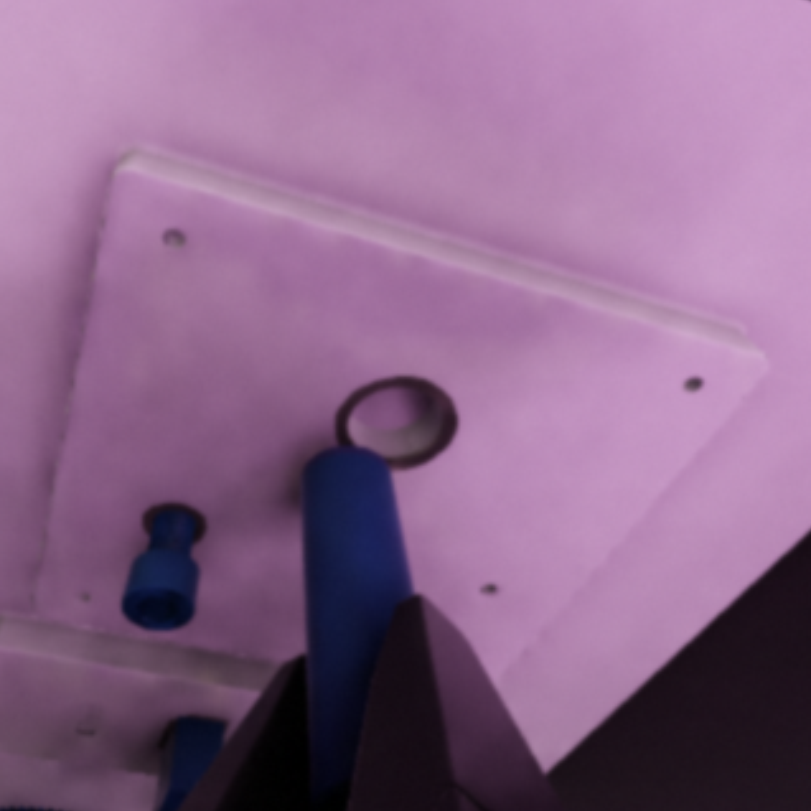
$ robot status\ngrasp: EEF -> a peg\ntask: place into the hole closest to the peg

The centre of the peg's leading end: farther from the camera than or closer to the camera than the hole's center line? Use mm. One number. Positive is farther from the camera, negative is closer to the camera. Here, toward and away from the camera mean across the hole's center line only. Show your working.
Leading end at [345, 477], hole at [395, 425]
Gap along the axis ≈ 5.5 mm
Pushed straight in, it lands at [343, 454]
Its miss has a component of 22.2 px farther from the camera
Scale that way ≈ 4.11 px/mm
Offset = 22.2 / 4.11 = 5.4 mm
Answer: +5.4
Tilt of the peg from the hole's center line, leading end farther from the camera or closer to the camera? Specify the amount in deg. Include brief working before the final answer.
If it were straight, the peg would be seen about 47° from end-on
It's seen about 47° from end-on
Its back end leans 47 - 47 = 0°
Answer: 0°
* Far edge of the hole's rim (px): [399, 460]
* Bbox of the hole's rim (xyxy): [347, 387, 444, 460]
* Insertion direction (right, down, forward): [0.00, -0.51, 0.86]
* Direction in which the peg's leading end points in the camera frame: [-0.01, -0.51, 0.86]
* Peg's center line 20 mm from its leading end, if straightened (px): [355, 577]
